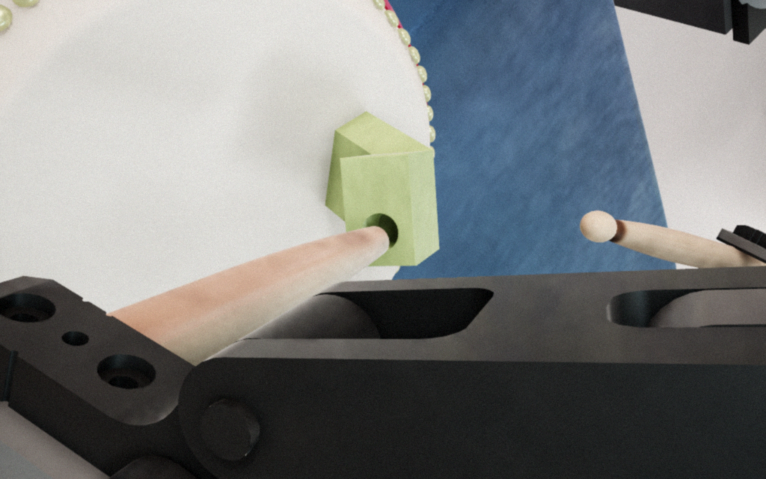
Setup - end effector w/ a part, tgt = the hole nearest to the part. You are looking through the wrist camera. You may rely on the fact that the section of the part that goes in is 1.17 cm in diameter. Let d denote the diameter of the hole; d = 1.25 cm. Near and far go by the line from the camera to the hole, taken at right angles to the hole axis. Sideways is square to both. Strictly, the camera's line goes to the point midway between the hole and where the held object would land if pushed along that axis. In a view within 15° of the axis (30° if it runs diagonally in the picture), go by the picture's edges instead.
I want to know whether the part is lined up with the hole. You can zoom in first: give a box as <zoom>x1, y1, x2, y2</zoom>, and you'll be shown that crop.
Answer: <zoom>310, 180, 450, 320</zoom>
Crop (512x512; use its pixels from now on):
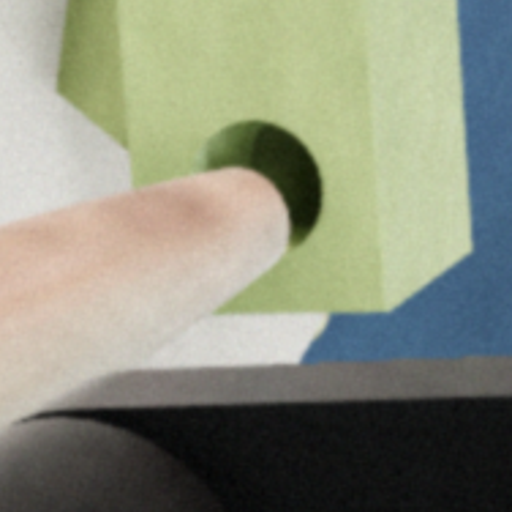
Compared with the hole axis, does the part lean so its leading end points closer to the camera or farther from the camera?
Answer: closer
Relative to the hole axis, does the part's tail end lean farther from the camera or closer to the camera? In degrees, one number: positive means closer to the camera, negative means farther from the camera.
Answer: -7
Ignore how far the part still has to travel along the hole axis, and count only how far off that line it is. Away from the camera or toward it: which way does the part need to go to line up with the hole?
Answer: away
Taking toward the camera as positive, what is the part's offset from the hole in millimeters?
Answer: 2.7 mm
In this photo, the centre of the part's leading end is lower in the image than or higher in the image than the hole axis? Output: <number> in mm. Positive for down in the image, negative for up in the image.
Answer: 1.9
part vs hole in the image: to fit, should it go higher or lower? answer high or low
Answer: high
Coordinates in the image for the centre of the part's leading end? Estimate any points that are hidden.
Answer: [246, 218]
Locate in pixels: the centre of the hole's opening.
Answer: [255, 190]
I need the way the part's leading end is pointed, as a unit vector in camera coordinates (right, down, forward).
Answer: [0.41, -0.19, 0.89]
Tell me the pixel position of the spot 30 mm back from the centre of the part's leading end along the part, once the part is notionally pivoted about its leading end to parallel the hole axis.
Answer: [115, 284]
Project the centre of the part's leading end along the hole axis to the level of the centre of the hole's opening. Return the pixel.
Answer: [290, 197]
